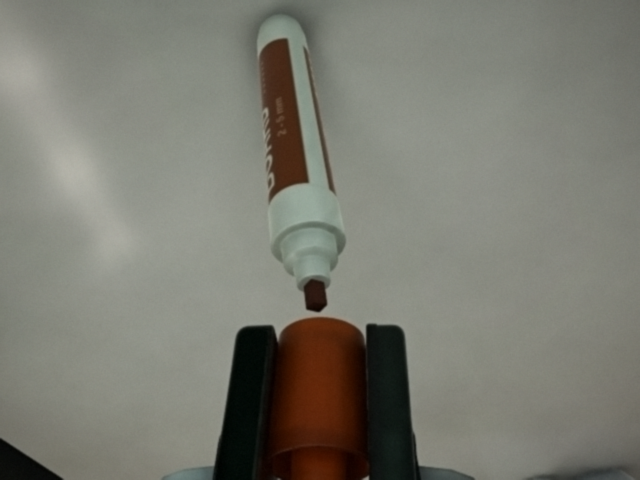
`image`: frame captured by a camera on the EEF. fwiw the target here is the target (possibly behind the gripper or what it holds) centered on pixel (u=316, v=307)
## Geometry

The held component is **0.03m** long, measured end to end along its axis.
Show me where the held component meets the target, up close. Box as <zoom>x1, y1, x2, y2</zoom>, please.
<zoom>240, 260, 450, 470</zoom>
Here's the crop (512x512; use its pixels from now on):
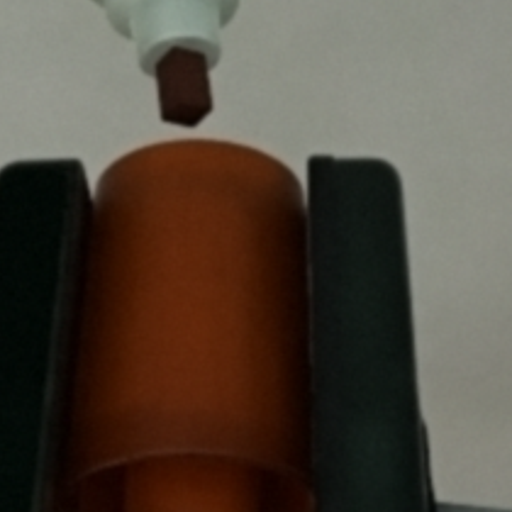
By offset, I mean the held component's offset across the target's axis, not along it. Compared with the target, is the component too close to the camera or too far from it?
Too far
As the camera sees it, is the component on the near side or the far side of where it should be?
the far side
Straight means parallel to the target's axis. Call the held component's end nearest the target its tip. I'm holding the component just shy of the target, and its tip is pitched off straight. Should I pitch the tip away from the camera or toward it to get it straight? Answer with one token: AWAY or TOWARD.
TOWARD
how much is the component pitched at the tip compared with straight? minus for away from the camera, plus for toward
-4°
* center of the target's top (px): [187, 116]
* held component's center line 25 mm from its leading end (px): [192, 495]
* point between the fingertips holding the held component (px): [200, 212]
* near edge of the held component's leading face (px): [192, 136]
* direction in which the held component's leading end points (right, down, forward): [0.02, -0.73, 0.68]
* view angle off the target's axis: 58°
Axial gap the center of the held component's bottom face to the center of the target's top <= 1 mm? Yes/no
no
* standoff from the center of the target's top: 7.0 mm
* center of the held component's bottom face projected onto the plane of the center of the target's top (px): [190, 127]
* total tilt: 9°
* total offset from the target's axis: 2.0 mm
